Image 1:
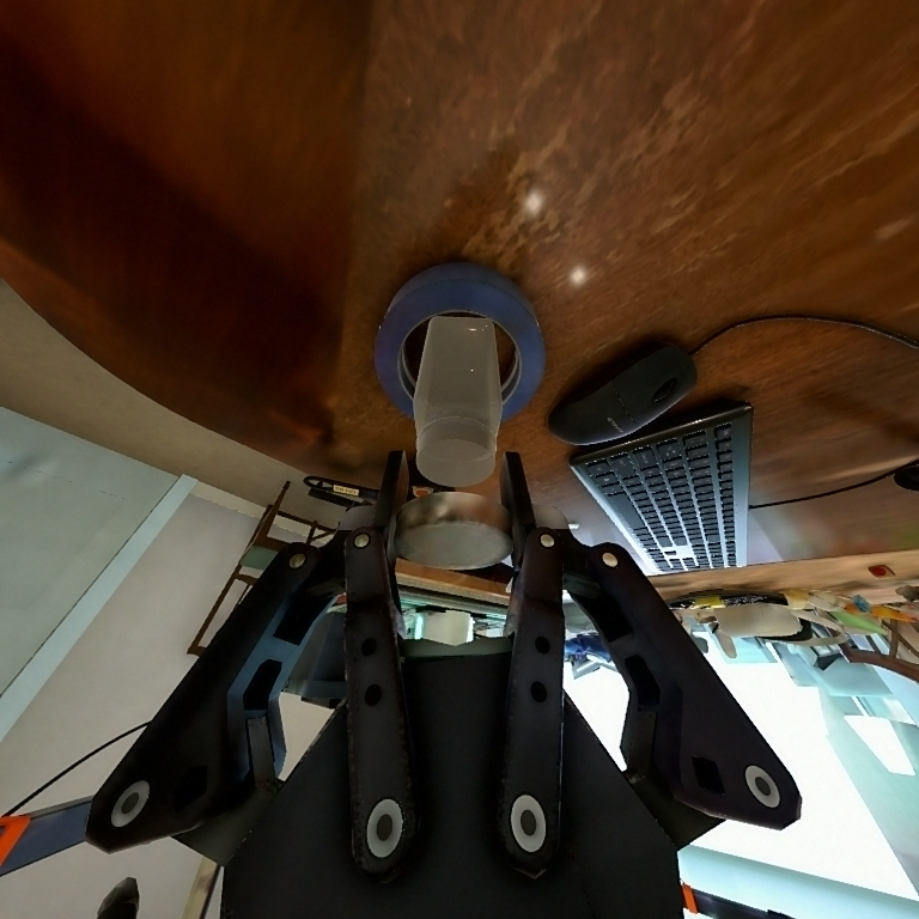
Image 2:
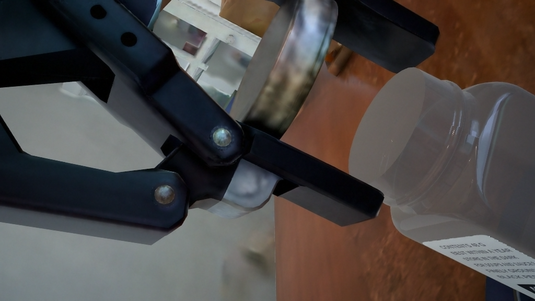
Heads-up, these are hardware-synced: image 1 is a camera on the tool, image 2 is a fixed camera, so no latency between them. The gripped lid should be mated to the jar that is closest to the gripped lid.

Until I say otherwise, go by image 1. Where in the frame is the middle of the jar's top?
(455, 466)
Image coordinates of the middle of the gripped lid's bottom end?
(454, 523)
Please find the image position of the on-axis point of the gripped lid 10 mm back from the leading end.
(453, 548)
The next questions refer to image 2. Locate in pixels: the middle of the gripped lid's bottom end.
(296, 78)
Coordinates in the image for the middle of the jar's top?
(384, 125)
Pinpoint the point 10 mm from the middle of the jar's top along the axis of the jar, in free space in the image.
(354, 109)
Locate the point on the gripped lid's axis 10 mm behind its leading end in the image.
(263, 61)
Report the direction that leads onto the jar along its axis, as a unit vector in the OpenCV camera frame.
[0.87, 0.43, 0.25]
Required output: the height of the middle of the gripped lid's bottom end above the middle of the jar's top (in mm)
28.4
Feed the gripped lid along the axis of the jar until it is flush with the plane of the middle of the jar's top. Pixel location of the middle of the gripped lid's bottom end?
(383, 124)
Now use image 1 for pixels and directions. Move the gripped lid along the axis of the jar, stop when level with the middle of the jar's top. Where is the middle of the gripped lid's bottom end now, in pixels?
(456, 465)
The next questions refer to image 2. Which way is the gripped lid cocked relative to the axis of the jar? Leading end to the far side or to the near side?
Near side
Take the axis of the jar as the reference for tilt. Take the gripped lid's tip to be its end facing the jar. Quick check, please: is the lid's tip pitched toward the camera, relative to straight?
Yes
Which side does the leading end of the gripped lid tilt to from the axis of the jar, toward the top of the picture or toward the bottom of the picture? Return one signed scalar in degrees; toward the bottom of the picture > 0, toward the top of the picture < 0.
-1
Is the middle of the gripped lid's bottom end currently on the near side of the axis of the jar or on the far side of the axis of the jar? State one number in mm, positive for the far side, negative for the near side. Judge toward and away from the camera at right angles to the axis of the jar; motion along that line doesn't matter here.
0.6
